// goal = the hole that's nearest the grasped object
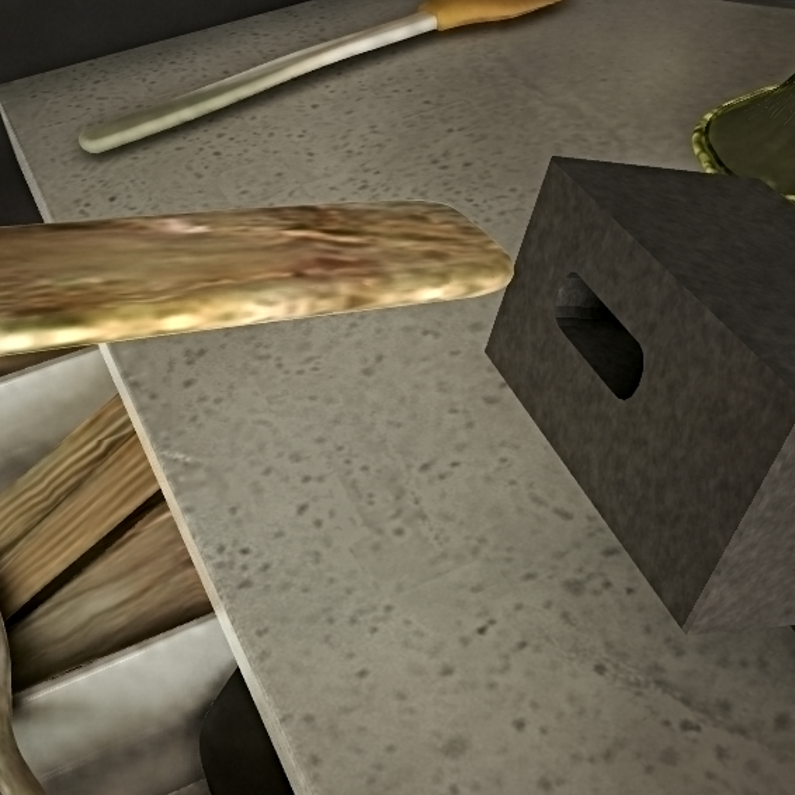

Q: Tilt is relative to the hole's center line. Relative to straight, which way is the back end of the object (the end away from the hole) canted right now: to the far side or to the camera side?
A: Camera side
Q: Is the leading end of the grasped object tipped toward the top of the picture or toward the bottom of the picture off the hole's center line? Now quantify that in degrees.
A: up, 9 deg
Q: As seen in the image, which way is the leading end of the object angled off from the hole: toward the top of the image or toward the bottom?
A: top
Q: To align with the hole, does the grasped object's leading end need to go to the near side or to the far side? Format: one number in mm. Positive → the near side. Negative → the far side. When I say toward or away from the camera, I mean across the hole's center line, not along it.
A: -12.4
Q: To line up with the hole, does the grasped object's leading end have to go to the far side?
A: yes
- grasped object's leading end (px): (485, 241)
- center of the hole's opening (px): (596, 334)
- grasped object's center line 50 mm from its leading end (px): (192, 273)
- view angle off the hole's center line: 55 deg
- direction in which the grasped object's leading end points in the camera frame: [0.85, -0.16, 0.50]
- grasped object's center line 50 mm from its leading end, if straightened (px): (174, 219)
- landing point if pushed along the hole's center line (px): (645, 253)
